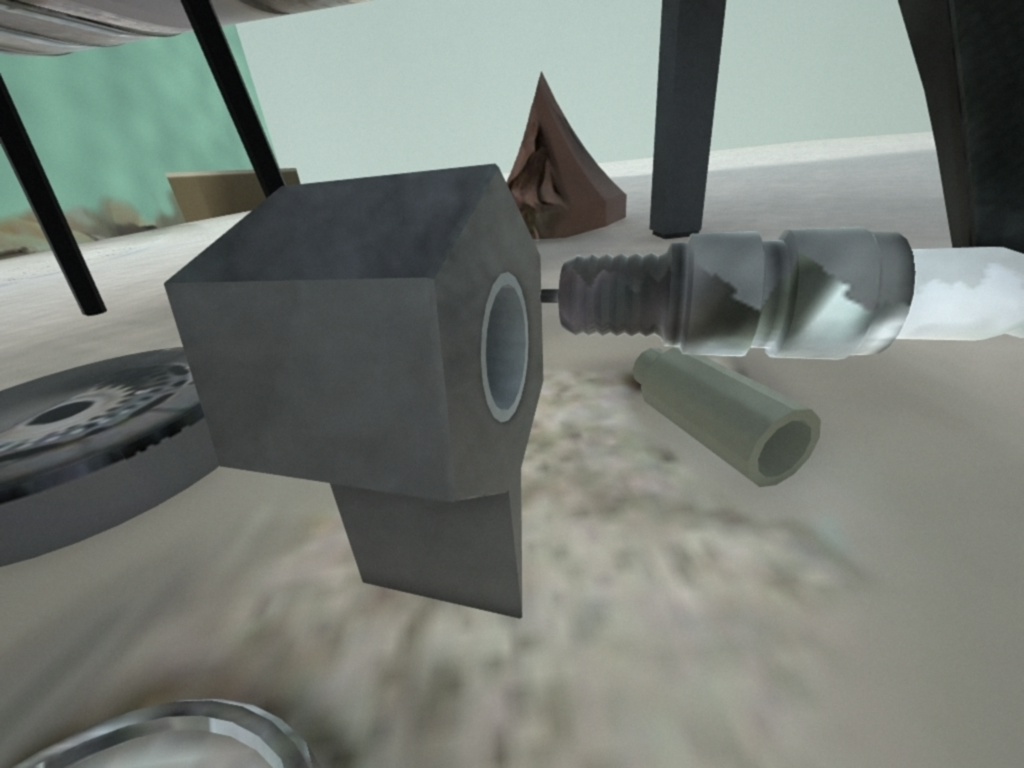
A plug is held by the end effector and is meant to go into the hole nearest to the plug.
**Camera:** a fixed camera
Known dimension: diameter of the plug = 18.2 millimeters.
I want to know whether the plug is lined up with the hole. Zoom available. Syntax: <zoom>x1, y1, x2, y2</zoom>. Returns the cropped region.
<zoom>340, 0, 960, 620</zoom>
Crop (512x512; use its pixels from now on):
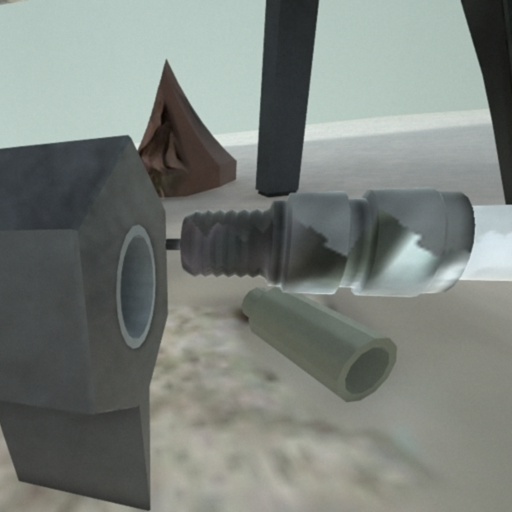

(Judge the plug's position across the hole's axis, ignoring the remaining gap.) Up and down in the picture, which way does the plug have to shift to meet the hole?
Down

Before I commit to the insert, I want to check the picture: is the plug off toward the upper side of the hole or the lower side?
It's off toward the upper side in the picture.

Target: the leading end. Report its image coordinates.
(164, 244)

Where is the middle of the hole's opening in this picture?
(139, 287)

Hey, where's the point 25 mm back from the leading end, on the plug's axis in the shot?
(293, 244)

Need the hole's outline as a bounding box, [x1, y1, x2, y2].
[120, 234, 153, 339]

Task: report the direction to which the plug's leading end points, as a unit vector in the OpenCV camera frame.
[-0.95, -0.06, 0.30]

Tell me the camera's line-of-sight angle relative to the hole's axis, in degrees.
72 degrees

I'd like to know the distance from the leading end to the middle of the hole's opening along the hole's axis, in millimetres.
5.1 mm

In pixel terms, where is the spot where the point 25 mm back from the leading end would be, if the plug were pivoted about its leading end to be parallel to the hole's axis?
(293, 243)

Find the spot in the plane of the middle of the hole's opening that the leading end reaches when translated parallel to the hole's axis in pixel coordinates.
(141, 244)

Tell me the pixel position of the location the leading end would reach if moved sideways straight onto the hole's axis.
(162, 288)
